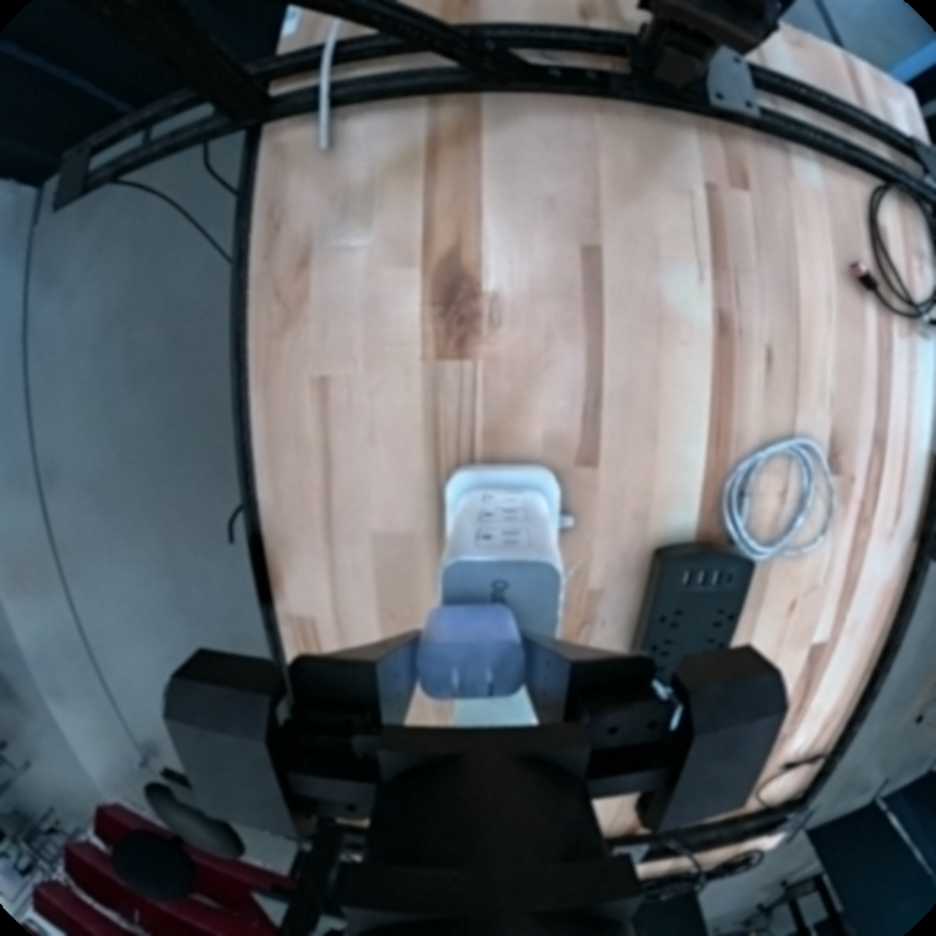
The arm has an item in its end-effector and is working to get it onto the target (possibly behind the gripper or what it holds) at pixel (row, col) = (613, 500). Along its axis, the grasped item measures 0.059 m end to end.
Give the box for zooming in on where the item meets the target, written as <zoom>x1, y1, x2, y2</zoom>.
<zoom>310, 480, 610, 780</zoom>
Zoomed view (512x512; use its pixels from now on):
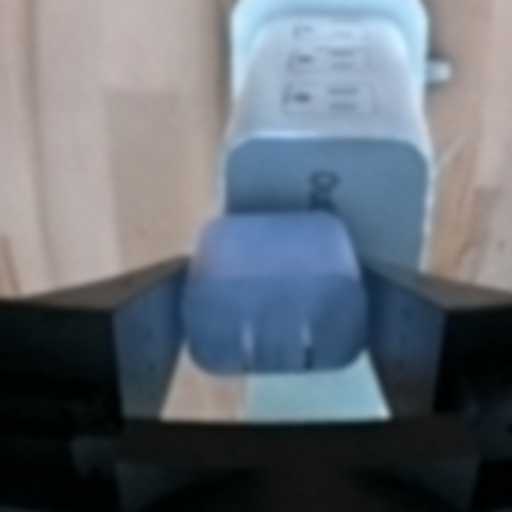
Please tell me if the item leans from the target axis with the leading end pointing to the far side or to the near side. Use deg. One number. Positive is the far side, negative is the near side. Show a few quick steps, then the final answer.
Leading end at (272, 257)
50 mm back along its center line: (276, 342)
If it were straight, that would be at (254, 375)
The difference has a component of 31.8 px to the near side
At about 3.25 px/mm, that's 31.8 / 3.25 = 9.8 mm
Its back end leans asin(9.8 / 50) = 11° that way, so its leading end points to the far side
So: 11
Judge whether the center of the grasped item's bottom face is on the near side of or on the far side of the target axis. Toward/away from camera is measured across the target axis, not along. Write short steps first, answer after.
Leading end at (272, 257), target at (325, 227)
Gap along the axis ≈ 7.1 mm
Pushed straight on, it lands at (274, 244)
Its miss has a component of 20.3 px to the far side
Scale that way ≈ 2.91 px/mm
Offset = 20.3 / 2.91 = 7.0 mm
So: Far side
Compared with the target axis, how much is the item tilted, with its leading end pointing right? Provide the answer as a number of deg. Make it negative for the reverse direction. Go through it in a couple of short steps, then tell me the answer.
Leading end at (272, 257)
50 mm back along its center line: (276, 342)
If it were straight, that would be at (254, 375)
The difference has a component of 19.0 px right
At about 4.52 px/mm, that's 19.0 / 4.52 = 4.2 mm
Its back end leans asin(4.2 / 50) = 5° that way, so its leading end points left
So: -5
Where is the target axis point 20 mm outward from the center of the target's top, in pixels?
(323, 266)
